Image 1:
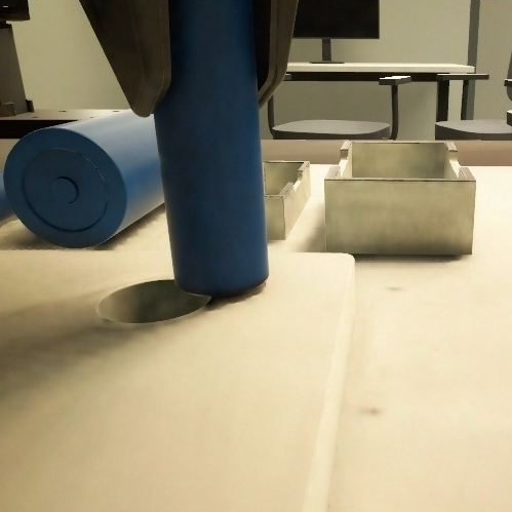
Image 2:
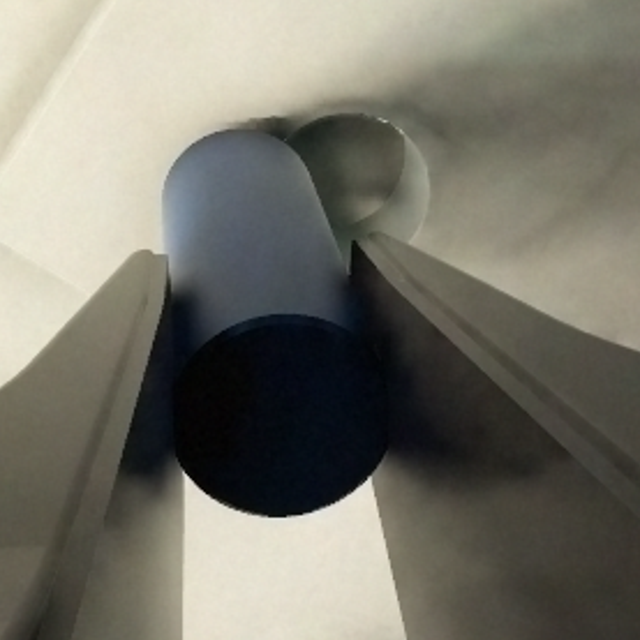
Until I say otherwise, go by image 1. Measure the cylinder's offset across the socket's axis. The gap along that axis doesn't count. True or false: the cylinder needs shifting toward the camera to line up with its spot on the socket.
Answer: True
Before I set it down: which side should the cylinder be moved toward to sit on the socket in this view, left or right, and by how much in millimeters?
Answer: Left, 10.8 millimeters
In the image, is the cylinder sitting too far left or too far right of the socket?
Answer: Right
